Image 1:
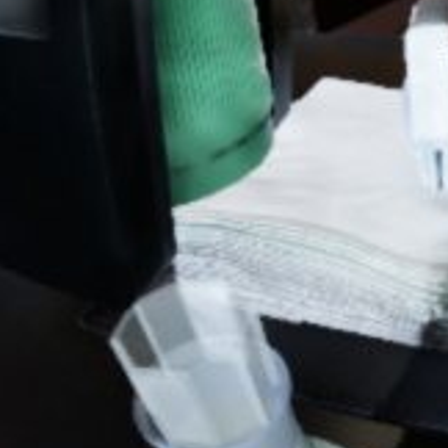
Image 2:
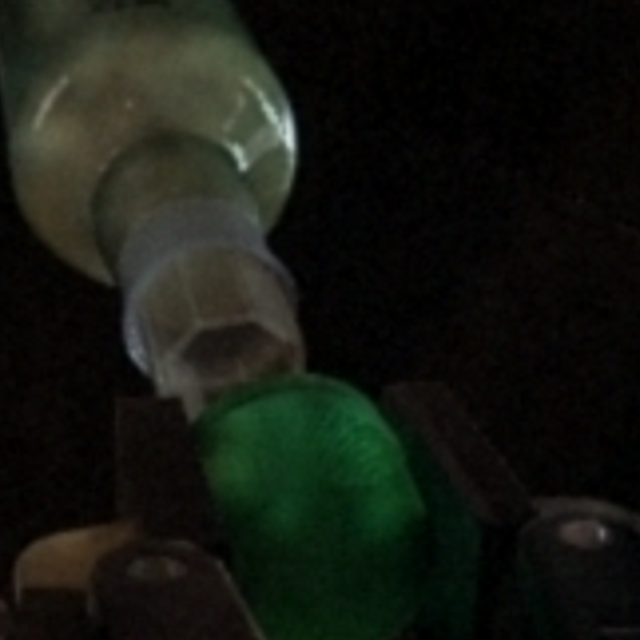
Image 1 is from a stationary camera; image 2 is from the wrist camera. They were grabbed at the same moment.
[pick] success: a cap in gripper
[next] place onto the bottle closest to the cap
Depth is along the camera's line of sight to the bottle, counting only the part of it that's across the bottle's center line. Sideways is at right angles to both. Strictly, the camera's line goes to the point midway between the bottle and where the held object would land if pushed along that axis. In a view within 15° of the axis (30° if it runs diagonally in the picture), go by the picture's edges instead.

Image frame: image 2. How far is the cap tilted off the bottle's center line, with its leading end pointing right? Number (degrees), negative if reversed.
1
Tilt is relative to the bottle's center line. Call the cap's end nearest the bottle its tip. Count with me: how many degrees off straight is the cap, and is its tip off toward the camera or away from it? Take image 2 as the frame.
3 degrees, away from the camera.
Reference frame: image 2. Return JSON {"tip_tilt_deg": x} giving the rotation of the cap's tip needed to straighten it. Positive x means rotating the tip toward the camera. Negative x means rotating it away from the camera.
{"tip_tilt_deg": 3}
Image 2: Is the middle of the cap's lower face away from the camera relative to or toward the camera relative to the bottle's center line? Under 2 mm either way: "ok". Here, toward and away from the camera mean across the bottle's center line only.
Toward
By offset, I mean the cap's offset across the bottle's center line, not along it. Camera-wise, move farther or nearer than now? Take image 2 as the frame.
Farther
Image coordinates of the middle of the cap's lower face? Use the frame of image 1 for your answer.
(159, 153)
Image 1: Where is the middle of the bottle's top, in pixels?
(181, 325)
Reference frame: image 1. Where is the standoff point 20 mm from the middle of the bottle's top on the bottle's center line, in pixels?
(133, 205)
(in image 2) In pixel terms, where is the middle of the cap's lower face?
(282, 468)
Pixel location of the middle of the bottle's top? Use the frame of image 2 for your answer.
(232, 379)
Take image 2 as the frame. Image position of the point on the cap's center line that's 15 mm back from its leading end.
(308, 549)
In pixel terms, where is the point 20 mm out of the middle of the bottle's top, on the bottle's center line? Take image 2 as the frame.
(264, 473)
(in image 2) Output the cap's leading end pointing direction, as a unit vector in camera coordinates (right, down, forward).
[-0.02, -0.44, 0.90]
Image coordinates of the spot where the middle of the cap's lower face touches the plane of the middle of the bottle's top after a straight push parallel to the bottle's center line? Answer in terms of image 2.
(235, 338)
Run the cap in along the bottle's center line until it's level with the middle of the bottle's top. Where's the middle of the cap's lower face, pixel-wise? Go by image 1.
(221, 332)
